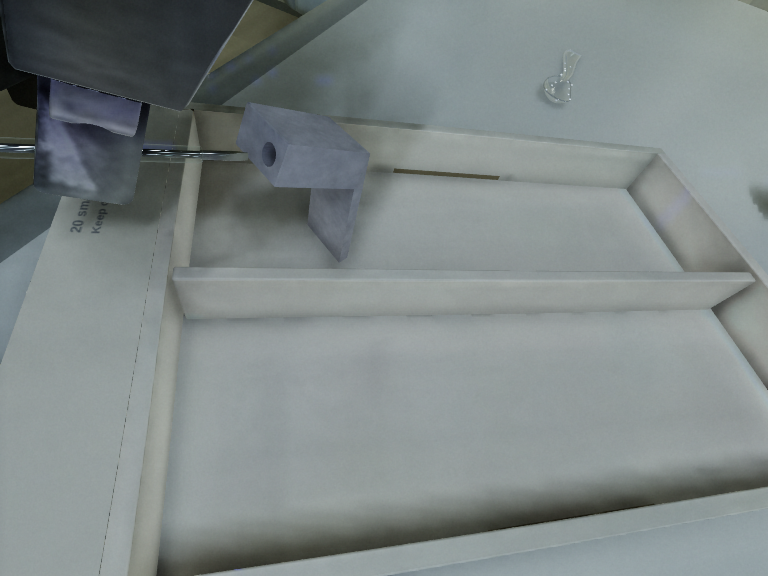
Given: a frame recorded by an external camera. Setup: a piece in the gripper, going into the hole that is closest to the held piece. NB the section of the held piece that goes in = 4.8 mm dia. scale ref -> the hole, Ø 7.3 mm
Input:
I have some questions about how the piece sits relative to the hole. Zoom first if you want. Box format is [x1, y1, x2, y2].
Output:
[140, 30, 340, 230]
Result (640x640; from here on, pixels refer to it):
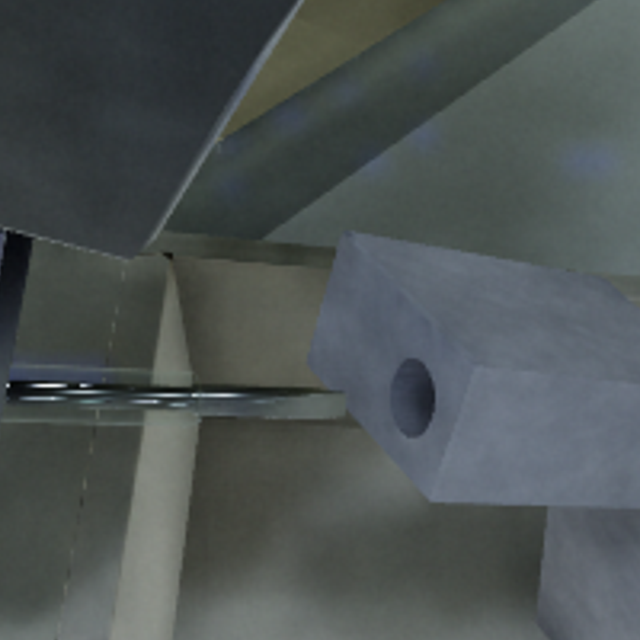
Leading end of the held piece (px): [345, 404]
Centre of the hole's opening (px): [412, 398]
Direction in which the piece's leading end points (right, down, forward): [0.88, -0.10, 0.46]
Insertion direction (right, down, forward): [0.67, -0.14, 0.73]
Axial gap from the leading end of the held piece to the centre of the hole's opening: 4 mm
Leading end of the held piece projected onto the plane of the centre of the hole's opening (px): [383, 407]
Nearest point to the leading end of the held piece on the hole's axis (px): [373, 394]
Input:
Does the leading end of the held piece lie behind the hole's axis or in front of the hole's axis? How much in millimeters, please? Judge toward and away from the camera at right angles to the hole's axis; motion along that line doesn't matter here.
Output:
Behind, 5 mm
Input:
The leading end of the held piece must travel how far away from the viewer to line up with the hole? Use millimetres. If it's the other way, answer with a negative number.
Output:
-5
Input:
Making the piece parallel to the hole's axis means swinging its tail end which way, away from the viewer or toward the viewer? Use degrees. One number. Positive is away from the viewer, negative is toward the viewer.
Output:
-20.1
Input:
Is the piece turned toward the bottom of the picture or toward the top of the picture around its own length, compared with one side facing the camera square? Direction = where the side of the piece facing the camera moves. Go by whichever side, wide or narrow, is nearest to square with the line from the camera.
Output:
Down
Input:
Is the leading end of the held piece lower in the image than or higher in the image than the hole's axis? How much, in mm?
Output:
Lower, 1 mm
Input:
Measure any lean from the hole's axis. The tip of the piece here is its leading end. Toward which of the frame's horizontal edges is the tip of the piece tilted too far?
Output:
Toward the top edge
